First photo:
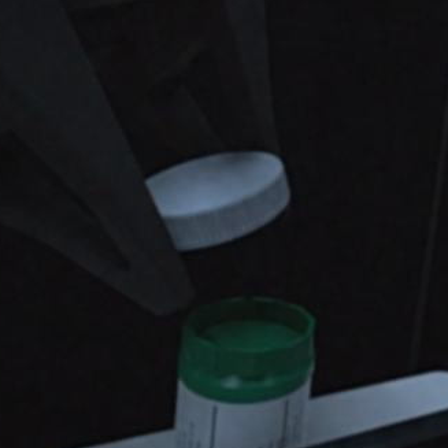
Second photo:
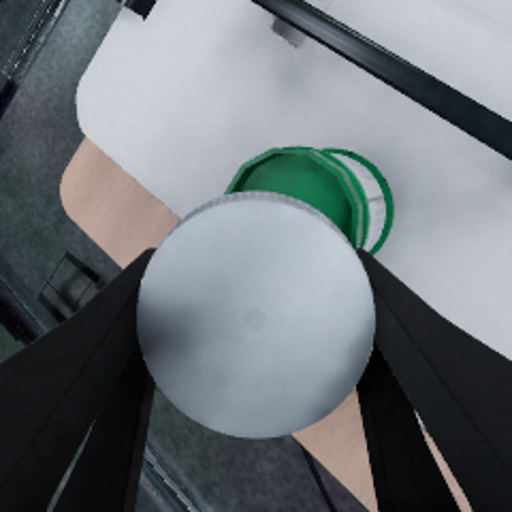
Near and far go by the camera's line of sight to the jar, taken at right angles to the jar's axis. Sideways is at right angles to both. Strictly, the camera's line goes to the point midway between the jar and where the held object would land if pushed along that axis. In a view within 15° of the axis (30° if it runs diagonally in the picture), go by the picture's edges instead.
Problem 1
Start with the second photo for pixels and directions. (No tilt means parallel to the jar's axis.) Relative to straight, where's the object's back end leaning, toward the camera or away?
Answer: It's leaning toward the camera.
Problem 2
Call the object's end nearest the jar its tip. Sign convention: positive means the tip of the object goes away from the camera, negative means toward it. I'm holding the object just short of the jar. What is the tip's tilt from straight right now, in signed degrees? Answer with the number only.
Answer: 17
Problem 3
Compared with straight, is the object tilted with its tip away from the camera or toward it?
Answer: It's tilted with its tip away from the camera.
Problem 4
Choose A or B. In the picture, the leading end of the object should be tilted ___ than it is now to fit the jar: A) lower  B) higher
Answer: A
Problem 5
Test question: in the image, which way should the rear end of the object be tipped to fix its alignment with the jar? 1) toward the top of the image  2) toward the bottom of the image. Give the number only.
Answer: 1
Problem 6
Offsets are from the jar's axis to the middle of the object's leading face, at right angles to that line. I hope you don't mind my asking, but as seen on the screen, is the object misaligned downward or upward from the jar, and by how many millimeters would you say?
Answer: Downward, 13.0 mm
